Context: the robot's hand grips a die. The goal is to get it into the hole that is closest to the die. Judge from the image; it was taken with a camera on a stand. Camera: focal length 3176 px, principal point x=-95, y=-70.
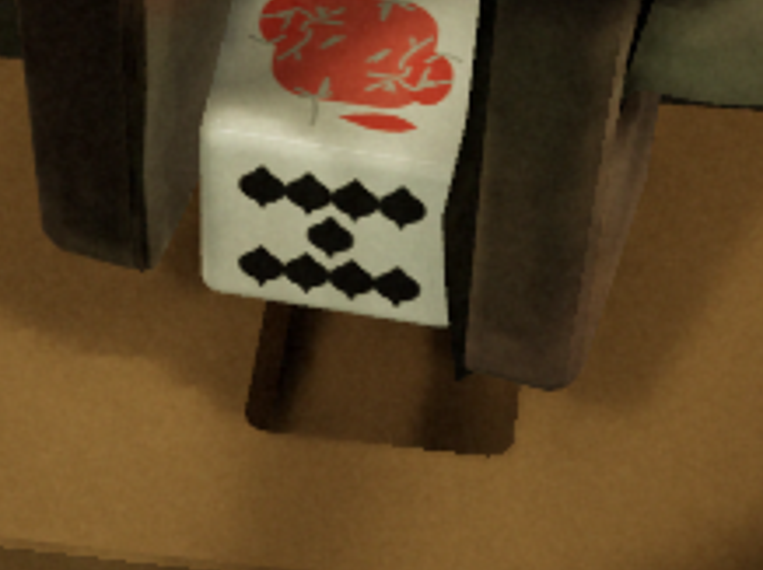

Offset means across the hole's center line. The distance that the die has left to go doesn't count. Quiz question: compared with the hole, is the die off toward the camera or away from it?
Toward it
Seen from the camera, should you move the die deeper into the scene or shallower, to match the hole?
Deeper
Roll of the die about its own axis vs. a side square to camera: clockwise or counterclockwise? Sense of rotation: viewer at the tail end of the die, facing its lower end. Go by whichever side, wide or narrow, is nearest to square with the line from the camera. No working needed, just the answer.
clockwise
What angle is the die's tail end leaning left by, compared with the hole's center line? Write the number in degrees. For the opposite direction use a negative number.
-5
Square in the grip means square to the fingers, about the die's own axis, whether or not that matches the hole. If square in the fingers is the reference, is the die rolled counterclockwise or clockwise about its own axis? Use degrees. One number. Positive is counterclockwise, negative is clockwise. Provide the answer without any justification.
10
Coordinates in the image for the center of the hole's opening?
x=392, y=333
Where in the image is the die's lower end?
x=348, y=216
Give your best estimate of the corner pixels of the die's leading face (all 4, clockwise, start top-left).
x=245, y=102, x=493, y=135, x=458, y=338, x=197, y=299
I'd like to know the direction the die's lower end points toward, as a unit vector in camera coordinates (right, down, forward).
[0.09, 0.69, 0.72]
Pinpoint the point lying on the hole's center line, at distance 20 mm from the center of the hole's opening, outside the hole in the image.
x=374, y=142
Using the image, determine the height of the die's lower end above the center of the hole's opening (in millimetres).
15.0 mm
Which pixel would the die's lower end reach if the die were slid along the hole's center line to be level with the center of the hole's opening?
x=363, y=356
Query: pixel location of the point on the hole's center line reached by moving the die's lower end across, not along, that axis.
x=378, y=192
